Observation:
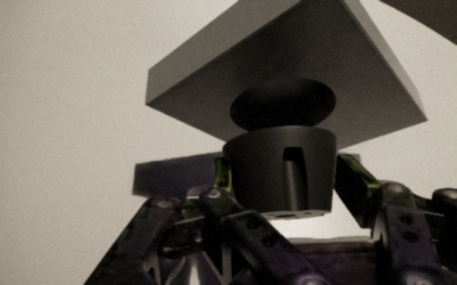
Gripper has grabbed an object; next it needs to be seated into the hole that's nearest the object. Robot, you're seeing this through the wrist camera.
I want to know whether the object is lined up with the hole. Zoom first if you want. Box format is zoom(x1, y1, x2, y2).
zoom(110, 0, 390, 280)
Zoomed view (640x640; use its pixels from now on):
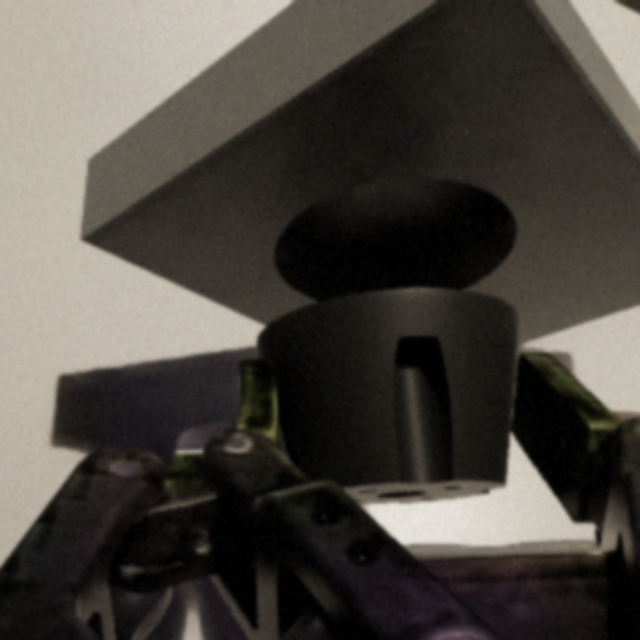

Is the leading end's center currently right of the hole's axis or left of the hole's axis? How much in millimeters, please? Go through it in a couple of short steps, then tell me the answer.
Leading end at x=385, y=337, hole at x=393, y=252
Gap along the axis ≈ 28.7 mm
Pushed straight in, it lands at x=373, y=238
Its miss has a component of 17.4 px left
Scale that way ≈ 3.8 px/mm
Offset = 17.4 / 3.8 = 4.6 mm
Answer: 4.6 mm left

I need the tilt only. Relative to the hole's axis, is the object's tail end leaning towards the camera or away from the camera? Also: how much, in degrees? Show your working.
If it were straight, the object would be seen about 65° from end-on
It's seen about 72° from end-on
Its tail end leans 72 - 65 = 7° away from the camera, so its leading end points towards the camera
Answer: 7 degrees away

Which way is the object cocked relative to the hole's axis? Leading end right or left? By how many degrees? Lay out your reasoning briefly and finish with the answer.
Leading end at x=385, y=337
30 mm back along its center line: x=397, y=460
If it were straight, that would be at x=398, y=456
The difference has a component of 1.5 px left
At about 4.43 px/mm, that's 1.5 / 4.43 = 0.3 mm
Its tail end leans asin(0.3 / 30) = 1° that way, so its leading end points right
Answer: 1 degree right

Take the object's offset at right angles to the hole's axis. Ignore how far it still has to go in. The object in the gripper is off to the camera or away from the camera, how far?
To the camera, 8.5 mm.

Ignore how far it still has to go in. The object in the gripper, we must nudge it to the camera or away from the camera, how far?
Away from the camera, 8.5 mm.

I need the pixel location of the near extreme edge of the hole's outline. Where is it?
x=386, y=180

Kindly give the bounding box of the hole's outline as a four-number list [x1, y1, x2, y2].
[274, 177, 516, 309]

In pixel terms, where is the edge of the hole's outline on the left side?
x=276, y=268

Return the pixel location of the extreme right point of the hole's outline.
x=516, y=236

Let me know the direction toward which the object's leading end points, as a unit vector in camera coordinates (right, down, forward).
[-0.05, -0.94, 0.33]

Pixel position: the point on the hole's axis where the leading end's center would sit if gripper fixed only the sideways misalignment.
x=405, y=349
